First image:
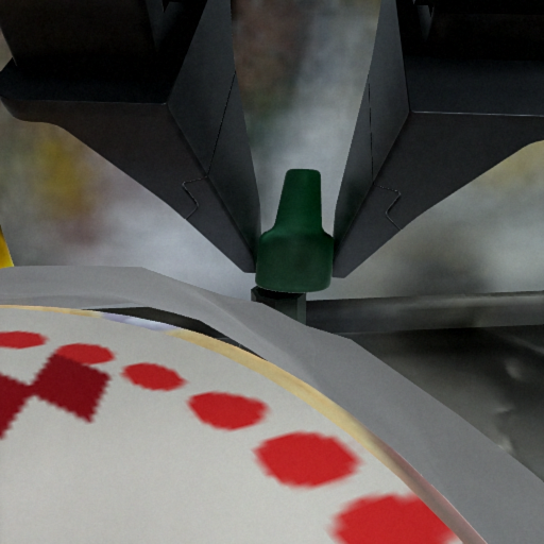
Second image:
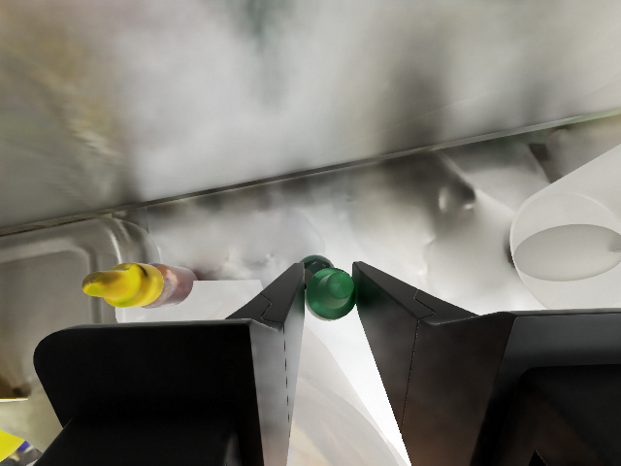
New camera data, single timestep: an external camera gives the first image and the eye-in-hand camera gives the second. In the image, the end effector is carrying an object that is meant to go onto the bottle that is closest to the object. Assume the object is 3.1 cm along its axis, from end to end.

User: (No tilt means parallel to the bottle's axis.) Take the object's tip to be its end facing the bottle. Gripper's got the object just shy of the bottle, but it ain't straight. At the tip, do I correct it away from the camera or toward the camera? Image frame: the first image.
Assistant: Away

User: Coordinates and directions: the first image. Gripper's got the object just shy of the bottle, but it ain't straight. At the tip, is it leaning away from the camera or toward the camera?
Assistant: Toward

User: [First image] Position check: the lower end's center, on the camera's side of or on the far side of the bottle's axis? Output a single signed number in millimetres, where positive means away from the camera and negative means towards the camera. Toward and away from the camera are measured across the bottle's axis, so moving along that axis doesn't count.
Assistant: -9.3

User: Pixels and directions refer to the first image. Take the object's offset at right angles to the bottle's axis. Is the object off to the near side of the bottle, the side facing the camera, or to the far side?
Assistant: near

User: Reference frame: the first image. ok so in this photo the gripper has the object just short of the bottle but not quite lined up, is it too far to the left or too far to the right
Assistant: too far to the right

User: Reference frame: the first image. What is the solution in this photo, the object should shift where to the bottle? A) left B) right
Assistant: A

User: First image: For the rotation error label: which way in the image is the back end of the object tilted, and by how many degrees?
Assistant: Right, 2°

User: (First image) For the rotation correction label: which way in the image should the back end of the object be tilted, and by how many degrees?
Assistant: Left, 2°
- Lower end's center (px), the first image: (292, 286)
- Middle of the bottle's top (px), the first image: (278, 290)
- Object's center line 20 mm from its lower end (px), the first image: (296, 210)
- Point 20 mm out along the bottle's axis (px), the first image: (278, 222)
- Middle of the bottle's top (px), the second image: (316, 275)
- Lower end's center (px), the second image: (328, 296)
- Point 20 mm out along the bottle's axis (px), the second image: (317, 274)
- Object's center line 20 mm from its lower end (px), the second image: (332, 288)
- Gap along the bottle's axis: 5.1 mm
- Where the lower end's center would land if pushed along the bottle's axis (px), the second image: (327, 295)
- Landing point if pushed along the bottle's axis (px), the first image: (292, 303)

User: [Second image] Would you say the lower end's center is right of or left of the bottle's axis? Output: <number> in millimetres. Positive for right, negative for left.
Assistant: 4.9

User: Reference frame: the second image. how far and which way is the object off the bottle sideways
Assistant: 4.9 mm right

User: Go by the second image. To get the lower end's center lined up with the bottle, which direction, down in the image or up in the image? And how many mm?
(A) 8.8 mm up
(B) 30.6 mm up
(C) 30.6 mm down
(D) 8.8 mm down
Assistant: A
